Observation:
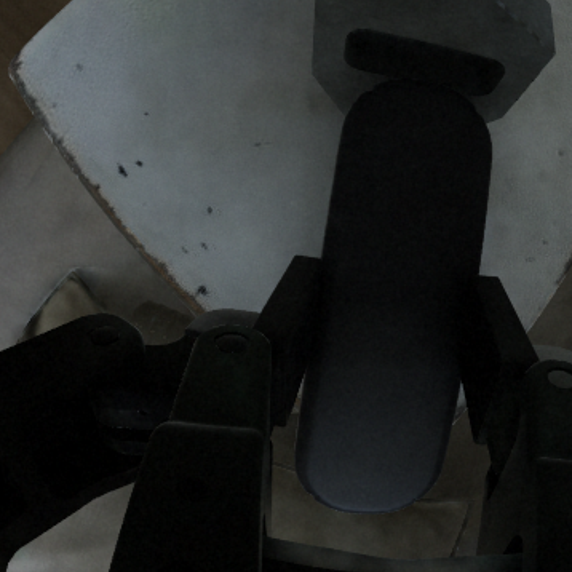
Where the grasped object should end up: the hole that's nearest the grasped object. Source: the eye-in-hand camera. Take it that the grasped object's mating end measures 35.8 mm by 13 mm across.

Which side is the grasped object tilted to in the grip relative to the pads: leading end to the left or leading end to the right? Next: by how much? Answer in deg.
right, 1°
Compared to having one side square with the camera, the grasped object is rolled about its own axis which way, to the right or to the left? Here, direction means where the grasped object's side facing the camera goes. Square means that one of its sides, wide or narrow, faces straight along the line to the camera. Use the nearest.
right
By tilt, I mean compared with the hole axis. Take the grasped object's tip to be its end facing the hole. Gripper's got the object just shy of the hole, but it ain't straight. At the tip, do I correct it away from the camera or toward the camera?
Away
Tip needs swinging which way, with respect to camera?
Away from the camera.
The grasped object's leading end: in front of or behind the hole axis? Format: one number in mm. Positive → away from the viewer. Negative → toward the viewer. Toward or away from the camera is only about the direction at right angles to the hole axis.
6.4
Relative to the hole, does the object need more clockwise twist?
No.
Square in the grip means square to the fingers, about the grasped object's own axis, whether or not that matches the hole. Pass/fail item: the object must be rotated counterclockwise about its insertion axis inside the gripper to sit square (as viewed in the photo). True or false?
True
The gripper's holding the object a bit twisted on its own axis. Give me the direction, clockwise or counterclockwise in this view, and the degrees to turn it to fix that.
Counterclockwise, 10°
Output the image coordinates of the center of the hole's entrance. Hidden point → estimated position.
x=423, y=64
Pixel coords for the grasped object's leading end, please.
x=423, y=85
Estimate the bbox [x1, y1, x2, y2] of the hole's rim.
[341, 24, 512, 99]
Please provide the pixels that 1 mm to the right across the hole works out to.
4.0
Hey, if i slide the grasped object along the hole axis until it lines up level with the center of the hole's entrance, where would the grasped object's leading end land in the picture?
x=424, y=79
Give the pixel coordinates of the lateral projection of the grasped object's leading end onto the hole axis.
x=423, y=70
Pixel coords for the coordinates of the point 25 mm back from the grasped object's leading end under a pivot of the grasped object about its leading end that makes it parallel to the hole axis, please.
x=412, y=174
